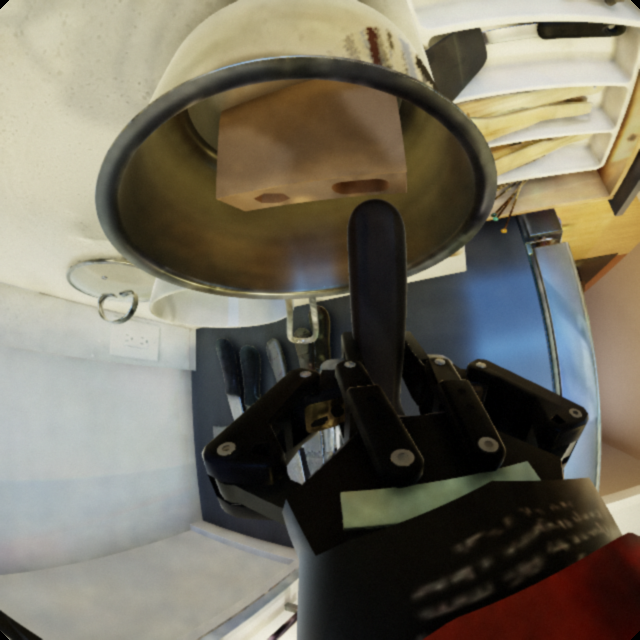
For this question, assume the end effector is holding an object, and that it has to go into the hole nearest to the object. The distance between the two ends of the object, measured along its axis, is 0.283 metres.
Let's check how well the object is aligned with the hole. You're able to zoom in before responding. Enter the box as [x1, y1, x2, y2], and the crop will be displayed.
[240, 160, 510, 430]
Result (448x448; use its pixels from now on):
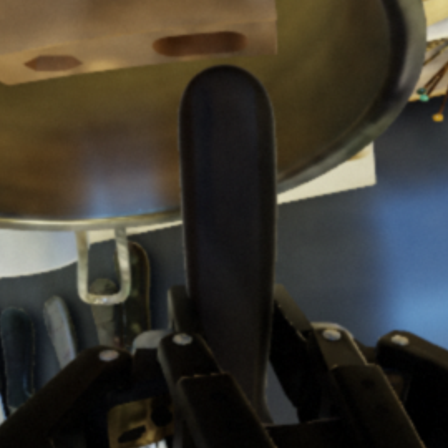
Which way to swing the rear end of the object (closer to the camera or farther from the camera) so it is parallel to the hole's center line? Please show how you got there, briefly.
If it were straight, the object would be seen about 73° from end-on
It's seen about 78° from end-on
Its rear end leans 78 - 73 = 5° farther from the camera, so its leading end points closer to the camera
So: Closer
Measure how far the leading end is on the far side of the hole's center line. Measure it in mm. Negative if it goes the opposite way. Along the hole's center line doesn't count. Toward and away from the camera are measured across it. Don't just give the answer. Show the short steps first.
Leading end at [222, 65], hole at [200, 44]
Gap along the axis ≈ 8.1 mm
Pushed straight in, it lands at [221, 41]
Its miss has a component of 2.2 px closer to the camera
Scale that way ≈ 1.01 px/mm
Offset = 2.2 / 1.01 = 2.2 mm
So: -2.2
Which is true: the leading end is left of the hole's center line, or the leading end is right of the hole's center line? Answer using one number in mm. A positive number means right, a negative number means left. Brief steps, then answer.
Leading end at [222, 65], hole at [200, 44]
Gap along the axis ≈ 8.1 mm
Pushed straight in, it lands at [221, 41]
Its miss has a component of 20.8 px right
Scale that way ≈ 3.17 px/mm
Offset = 20.8 / 3.17 = 6.6 mm
So: 6.6
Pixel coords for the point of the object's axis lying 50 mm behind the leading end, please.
[230, 224]
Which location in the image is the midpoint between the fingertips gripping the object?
[224, 312]
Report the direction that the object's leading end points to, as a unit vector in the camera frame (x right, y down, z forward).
[-0.05, -0.98, -0.17]
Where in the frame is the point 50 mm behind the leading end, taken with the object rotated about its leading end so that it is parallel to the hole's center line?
[231, 225]
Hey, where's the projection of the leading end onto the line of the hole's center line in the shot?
[202, 68]
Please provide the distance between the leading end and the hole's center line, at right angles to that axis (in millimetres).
6.9 mm
